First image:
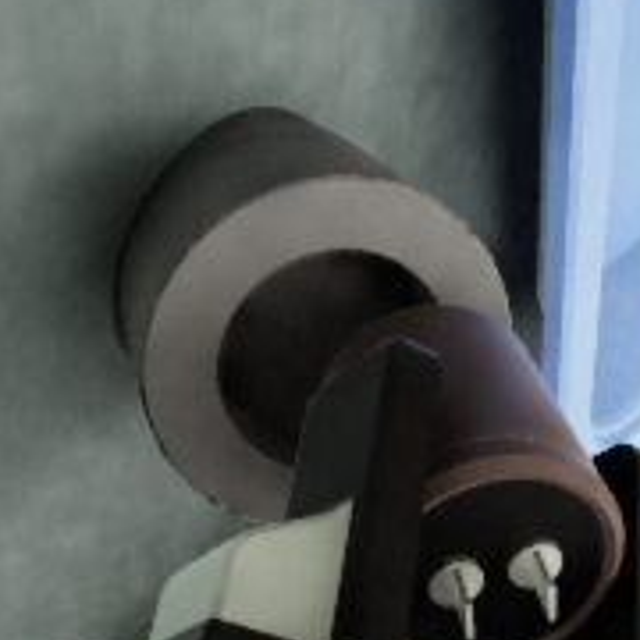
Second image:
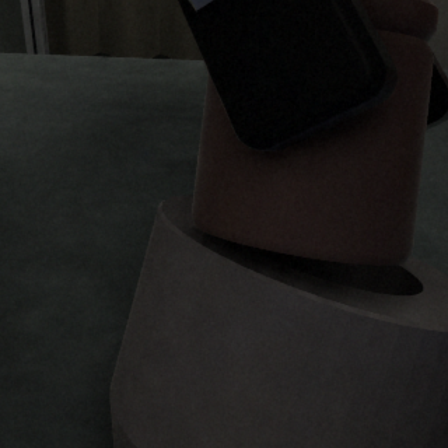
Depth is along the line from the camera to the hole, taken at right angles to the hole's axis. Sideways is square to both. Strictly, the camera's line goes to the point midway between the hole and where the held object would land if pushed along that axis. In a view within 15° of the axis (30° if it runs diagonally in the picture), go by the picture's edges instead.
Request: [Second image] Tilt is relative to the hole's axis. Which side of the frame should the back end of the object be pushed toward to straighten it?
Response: Right
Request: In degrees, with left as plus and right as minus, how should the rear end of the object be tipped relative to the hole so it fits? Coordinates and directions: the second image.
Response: -9.0°
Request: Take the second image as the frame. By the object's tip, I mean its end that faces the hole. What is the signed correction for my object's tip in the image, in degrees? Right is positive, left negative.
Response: -9.0°
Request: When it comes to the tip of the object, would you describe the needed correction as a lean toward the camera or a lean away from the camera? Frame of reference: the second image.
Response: Away
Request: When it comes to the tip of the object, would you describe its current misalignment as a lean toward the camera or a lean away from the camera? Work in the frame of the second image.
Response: Toward
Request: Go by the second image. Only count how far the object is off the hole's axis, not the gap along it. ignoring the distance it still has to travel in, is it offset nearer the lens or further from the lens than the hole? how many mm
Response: nearer the lens, 13.3 mm
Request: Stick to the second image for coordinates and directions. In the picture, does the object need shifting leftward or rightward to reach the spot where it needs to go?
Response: It needs shifting rightward.
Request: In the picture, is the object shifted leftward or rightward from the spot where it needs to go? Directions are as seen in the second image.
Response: It's shifted leftward.
